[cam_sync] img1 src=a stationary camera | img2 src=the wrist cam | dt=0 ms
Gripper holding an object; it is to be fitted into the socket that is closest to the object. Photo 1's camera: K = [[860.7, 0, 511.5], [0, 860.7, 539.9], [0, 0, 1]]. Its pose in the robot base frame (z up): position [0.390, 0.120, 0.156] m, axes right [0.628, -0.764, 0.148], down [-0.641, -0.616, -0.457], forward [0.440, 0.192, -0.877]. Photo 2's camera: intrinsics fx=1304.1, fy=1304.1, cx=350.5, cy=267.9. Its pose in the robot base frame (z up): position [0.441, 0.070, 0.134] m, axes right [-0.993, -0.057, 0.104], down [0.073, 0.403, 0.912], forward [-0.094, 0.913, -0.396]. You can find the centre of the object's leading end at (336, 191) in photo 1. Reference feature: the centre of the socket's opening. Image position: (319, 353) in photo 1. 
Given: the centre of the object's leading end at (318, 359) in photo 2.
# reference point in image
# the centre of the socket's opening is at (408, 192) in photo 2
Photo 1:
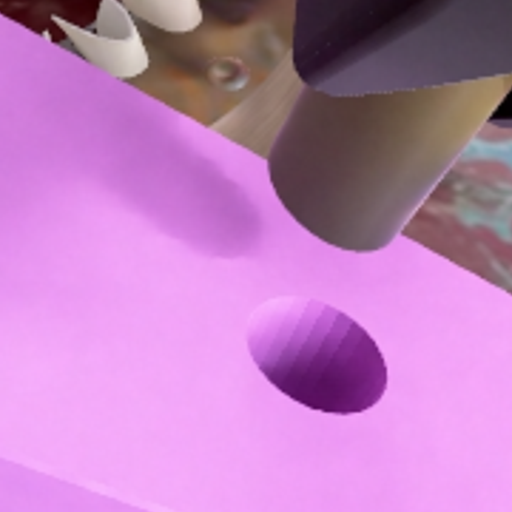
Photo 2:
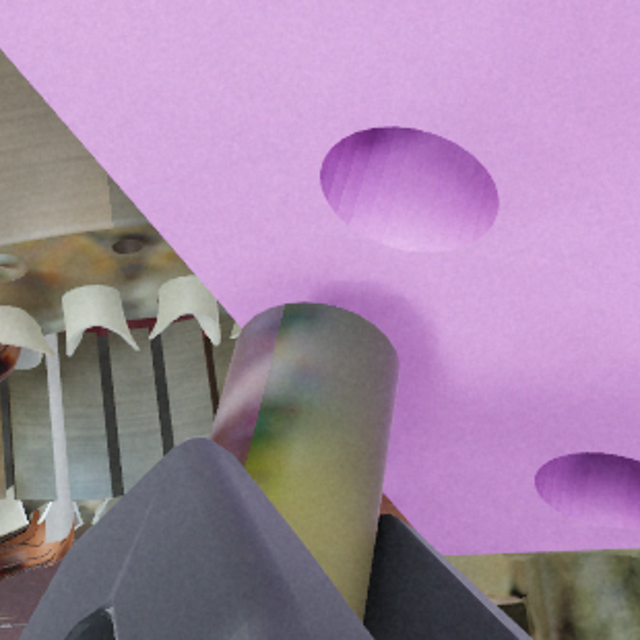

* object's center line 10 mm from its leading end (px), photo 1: (387, 113)
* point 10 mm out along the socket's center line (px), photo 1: (360, 282)
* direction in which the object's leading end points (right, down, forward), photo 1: [-0.57, 0.35, 0.74]
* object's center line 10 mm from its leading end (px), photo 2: (296, 459)
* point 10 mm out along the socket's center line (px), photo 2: (381, 290)
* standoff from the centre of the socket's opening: 12 mm
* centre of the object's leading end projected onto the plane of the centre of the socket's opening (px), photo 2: (352, 245)
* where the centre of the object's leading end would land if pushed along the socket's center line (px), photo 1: (291, 282)
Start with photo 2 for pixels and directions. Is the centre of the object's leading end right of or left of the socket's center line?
left
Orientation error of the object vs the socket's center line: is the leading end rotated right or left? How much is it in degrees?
left, 4°
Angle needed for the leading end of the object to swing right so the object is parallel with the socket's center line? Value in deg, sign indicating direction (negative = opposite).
4
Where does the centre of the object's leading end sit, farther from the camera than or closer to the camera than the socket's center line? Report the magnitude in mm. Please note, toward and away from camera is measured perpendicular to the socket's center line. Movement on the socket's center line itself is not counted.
farther, 8 mm
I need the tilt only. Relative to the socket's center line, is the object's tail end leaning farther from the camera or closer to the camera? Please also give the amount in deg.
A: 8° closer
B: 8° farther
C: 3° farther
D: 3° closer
A
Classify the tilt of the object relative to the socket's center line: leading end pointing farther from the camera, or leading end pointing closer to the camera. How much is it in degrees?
farther, 8°
